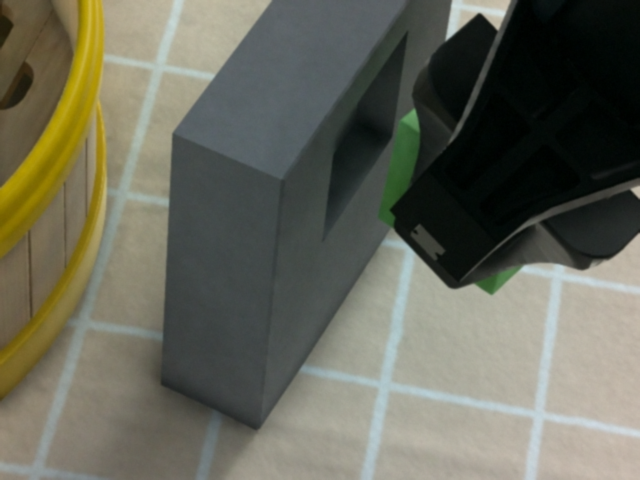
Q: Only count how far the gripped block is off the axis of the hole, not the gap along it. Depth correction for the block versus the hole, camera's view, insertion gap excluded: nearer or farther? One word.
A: farther
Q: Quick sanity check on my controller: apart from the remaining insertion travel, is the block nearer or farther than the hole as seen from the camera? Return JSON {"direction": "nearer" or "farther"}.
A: {"direction": "nearer"}
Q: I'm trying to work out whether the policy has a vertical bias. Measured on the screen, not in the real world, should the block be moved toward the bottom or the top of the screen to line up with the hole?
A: Bottom
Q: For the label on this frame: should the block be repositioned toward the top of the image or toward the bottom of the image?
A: Bottom
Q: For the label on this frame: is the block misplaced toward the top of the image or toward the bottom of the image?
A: Top
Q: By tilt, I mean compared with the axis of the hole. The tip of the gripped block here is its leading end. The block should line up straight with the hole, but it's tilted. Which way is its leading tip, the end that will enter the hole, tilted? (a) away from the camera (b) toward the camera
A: a
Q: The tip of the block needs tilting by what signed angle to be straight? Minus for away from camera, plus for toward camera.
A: +7°
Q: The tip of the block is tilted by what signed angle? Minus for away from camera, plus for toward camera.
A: -7°
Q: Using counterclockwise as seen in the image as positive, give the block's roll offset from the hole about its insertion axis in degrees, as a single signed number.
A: -2
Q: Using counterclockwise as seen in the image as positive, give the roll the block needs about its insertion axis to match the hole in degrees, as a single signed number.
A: 2
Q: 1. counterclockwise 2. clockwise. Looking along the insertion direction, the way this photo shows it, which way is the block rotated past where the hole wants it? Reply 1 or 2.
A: 2
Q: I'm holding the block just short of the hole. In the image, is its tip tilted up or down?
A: Up
